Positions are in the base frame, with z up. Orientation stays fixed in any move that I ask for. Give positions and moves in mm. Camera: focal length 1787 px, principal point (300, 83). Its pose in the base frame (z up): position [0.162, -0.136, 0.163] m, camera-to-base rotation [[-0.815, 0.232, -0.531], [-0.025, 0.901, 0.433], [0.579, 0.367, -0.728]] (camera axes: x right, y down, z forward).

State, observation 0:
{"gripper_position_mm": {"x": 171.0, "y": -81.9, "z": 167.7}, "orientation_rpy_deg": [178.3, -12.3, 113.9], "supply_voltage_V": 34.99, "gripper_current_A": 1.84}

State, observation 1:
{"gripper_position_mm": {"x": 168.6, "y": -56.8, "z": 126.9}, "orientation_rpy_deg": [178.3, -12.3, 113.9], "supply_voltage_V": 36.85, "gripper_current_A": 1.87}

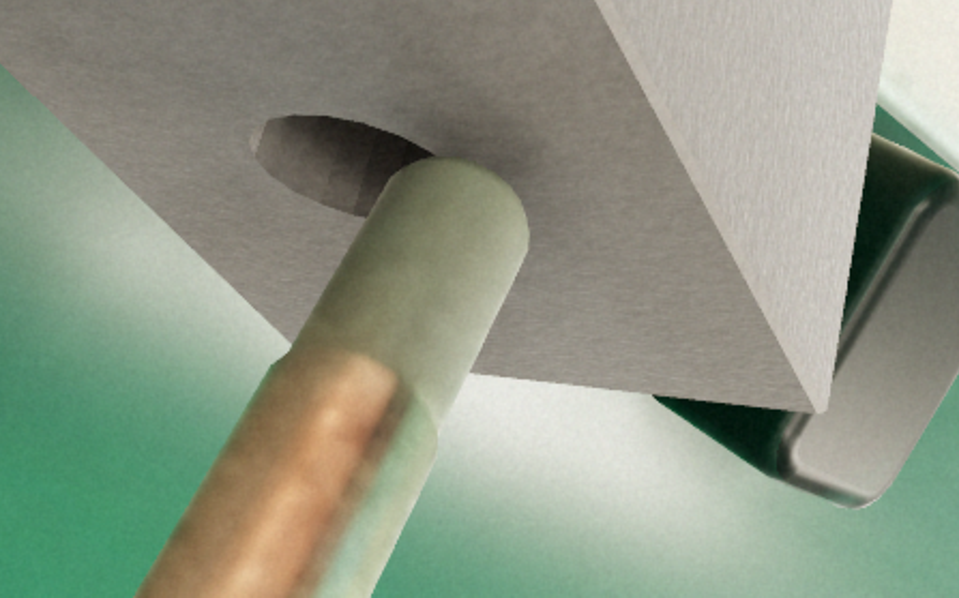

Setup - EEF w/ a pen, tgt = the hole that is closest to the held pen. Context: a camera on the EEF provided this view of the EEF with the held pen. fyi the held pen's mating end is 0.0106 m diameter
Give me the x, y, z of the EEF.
{"x": 168.6, "y": -56.8, "z": 126.9}

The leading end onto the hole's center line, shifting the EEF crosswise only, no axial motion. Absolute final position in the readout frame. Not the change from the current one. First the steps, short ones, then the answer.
Now at {"x": 168.6, "y": -56.8, "z": 126.9}
Move by {"x": 1.9, "y": 6.1, "z": -10.2}
x: 168.6 + 1.9 = 170.5
y: -56.8 + 6.1 = -50.7
z: 126.9 - 10.2 = 116.7
Final answer: {"x": 170.5, "y": -50.7, "z": 116.7}

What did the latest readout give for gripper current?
1.87 A
